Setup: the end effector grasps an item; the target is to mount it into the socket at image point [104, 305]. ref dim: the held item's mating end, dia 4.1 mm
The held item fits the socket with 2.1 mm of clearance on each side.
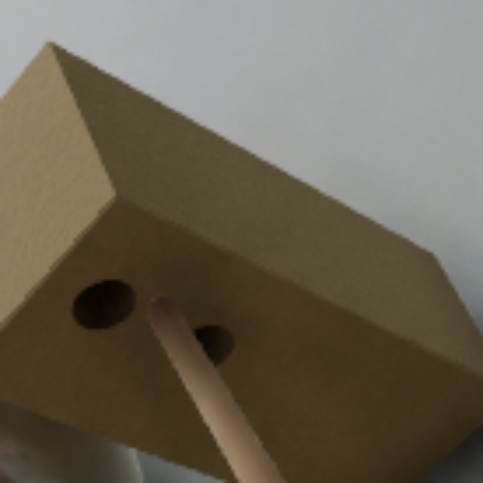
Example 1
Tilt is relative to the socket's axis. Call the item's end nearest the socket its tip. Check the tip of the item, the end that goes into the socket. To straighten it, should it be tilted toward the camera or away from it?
Toward the camera
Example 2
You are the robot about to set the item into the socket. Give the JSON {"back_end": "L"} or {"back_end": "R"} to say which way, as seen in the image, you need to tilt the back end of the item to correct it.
{"back_end": "L"}
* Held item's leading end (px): (156, 303)
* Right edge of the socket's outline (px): (135, 292)
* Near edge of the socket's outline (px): (94, 283)
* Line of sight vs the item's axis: 41 degrees
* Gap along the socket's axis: 2.1 mm
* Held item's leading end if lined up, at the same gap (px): (108, 316)
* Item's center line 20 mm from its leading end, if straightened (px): (206, 417)
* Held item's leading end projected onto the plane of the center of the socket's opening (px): (151, 292)
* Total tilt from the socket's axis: 8 degrees
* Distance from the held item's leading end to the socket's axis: 6.2 mm
